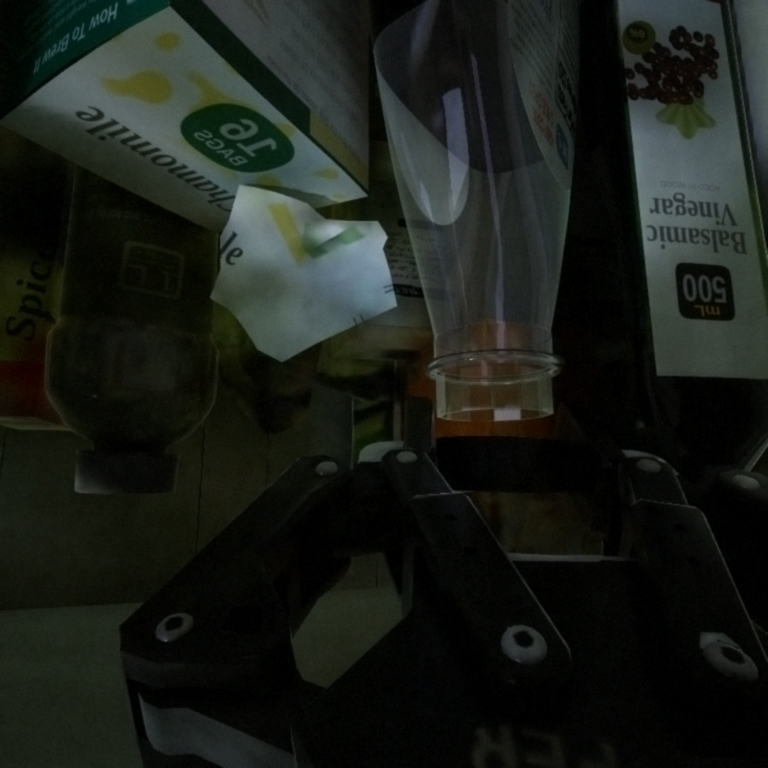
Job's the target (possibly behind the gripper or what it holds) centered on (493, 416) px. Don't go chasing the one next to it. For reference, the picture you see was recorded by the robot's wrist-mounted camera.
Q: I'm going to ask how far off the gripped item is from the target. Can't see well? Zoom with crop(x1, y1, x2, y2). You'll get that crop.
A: crop(380, 340, 620, 580)
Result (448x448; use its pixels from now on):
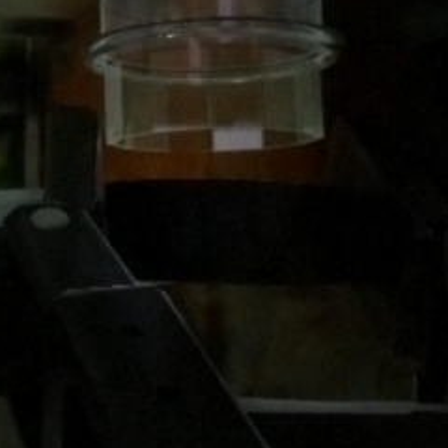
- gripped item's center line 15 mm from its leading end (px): [217, 280]
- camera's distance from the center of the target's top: 15.9 cm
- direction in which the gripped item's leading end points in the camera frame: [0.02, -0.99, 0.16]
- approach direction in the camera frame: [0.01, -0.98, 0.18]
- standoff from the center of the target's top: 6.4 mm
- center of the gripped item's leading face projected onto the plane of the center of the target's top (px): [214, 146]
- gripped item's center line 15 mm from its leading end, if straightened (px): [218, 280]
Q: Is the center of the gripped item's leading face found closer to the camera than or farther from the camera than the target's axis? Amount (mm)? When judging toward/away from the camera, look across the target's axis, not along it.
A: Can't tell exactly from this view: probably between 0.0 mm and 11.0 mm farther. A closer look or another angle would help.
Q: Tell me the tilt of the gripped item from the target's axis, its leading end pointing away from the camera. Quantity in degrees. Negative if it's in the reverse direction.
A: -1
